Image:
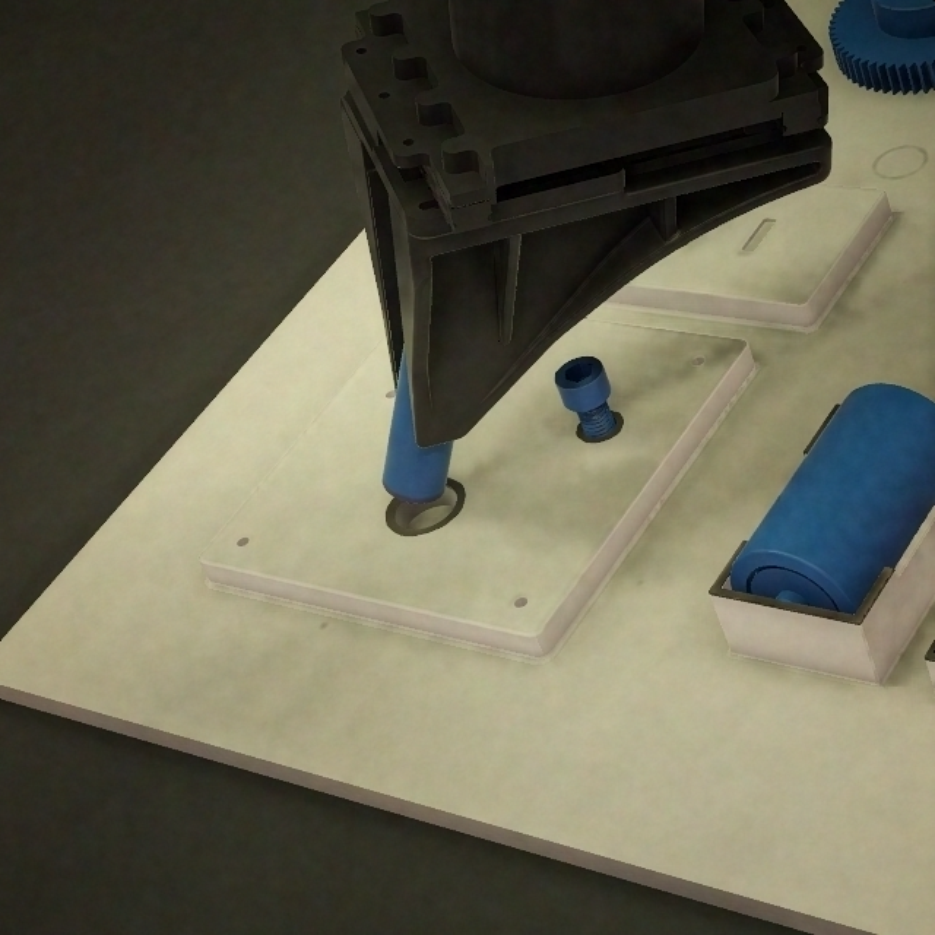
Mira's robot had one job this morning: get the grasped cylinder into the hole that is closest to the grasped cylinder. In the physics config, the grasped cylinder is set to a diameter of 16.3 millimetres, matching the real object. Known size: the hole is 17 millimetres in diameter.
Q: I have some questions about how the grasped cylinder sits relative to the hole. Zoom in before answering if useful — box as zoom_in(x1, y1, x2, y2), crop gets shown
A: zoom_in(350, 410, 500, 560)
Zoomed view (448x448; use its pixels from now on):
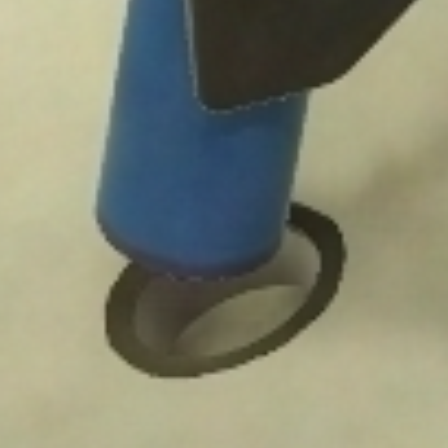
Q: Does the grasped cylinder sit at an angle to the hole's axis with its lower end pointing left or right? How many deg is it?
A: 26 degrees left
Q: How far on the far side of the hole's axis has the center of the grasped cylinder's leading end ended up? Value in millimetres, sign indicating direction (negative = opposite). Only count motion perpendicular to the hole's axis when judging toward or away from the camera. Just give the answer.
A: 0.2
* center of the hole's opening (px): [224, 287]
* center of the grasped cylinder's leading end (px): [188, 224]
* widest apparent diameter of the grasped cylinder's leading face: 193 px
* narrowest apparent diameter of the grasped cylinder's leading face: 118 px
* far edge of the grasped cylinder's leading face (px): [166, 164]
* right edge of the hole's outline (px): [316, 246]
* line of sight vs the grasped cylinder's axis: 52 degrees
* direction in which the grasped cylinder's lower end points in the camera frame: [-0.15, 0.78, 0.61]
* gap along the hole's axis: 7.6 mm
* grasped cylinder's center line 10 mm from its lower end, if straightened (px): [149, 137]
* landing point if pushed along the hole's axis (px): [218, 288]
